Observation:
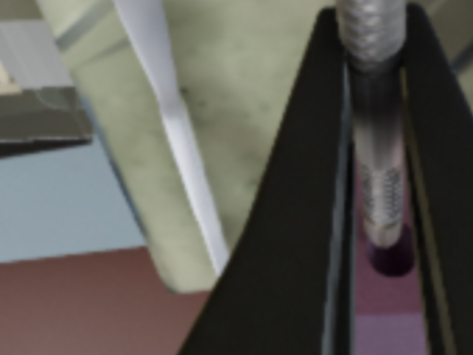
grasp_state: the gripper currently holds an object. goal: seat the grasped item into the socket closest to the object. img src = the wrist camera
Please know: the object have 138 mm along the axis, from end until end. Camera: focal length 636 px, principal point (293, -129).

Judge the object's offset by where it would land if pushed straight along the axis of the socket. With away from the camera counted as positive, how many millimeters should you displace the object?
-1.8 mm
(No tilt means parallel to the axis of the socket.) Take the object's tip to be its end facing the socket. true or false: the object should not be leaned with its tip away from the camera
true
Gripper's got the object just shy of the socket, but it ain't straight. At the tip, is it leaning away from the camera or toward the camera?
Away
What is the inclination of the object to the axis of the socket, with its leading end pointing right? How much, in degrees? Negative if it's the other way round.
-1
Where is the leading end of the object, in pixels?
(383, 233)
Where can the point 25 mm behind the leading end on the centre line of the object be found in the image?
(381, 199)
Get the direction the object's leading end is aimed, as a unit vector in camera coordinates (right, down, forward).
[0.12, 0.67, 0.73]
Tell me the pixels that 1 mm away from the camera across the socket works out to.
4.8
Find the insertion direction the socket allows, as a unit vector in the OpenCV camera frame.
[0.13, 0.80, 0.58]
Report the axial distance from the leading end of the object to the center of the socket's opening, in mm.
2.9
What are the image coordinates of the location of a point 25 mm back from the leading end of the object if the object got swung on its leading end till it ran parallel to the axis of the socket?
(377, 173)
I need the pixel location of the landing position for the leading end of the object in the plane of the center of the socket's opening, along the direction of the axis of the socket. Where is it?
(384, 239)
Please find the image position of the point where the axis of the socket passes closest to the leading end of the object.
(391, 241)
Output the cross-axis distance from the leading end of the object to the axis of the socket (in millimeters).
2.5
